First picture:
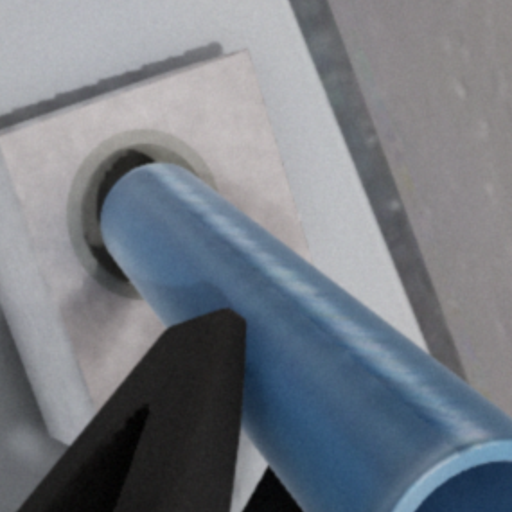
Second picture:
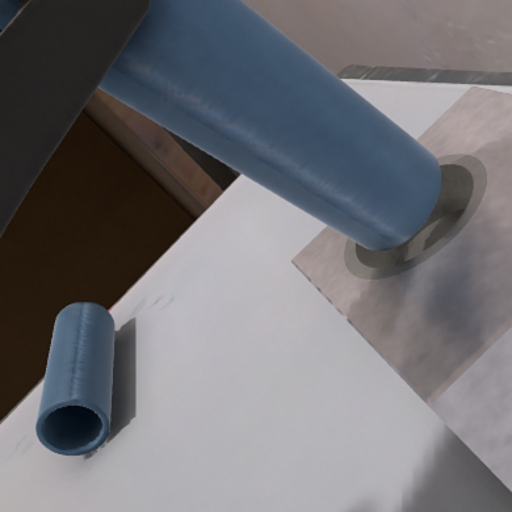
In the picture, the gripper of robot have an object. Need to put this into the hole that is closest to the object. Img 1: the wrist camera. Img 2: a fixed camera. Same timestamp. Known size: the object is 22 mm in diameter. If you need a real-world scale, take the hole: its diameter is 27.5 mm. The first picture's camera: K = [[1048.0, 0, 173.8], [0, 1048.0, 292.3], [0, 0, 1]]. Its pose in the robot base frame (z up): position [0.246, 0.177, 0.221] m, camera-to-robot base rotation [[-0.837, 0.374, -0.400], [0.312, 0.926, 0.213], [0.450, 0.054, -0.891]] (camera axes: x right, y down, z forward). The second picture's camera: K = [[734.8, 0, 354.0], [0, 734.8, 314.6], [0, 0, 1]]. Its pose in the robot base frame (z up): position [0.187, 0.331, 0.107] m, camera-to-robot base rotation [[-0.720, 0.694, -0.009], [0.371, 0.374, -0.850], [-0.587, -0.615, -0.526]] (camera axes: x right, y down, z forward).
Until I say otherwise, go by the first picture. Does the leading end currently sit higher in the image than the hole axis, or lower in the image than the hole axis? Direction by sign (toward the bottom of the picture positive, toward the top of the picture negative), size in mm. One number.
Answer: 0.9
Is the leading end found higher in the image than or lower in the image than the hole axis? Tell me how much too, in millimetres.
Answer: lower, 0.9 mm
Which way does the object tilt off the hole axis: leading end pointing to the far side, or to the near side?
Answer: far side
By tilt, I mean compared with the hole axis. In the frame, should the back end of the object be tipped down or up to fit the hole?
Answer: up
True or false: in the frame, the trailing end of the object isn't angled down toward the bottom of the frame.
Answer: False
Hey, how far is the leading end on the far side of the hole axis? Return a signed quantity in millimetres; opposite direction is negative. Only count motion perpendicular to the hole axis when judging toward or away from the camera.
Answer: -0.5
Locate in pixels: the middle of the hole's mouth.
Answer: [146, 214]
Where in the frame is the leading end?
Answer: [156, 219]
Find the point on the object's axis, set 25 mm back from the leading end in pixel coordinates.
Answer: [195, 258]
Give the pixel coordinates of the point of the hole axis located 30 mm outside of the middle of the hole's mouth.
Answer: [222, 212]
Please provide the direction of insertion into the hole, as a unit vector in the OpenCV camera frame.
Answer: [-0.45, -0.05, 0.89]
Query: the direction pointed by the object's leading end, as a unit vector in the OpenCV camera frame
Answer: [-0.27, -0.32, 0.91]
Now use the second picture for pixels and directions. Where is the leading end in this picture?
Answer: [395, 199]
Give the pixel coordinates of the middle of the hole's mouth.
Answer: [412, 214]
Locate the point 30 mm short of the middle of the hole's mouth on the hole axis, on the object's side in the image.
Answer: [318, 97]
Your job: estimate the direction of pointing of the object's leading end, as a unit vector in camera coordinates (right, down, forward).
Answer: [0.67, 0.33, 0.66]
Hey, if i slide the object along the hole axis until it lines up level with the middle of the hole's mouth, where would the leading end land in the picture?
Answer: [410, 218]
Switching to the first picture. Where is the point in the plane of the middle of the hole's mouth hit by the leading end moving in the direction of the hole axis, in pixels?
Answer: [144, 219]
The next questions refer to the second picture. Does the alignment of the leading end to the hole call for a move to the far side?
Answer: yes
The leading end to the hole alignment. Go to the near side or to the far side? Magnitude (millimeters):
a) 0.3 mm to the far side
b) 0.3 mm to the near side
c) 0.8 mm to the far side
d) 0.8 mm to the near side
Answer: c
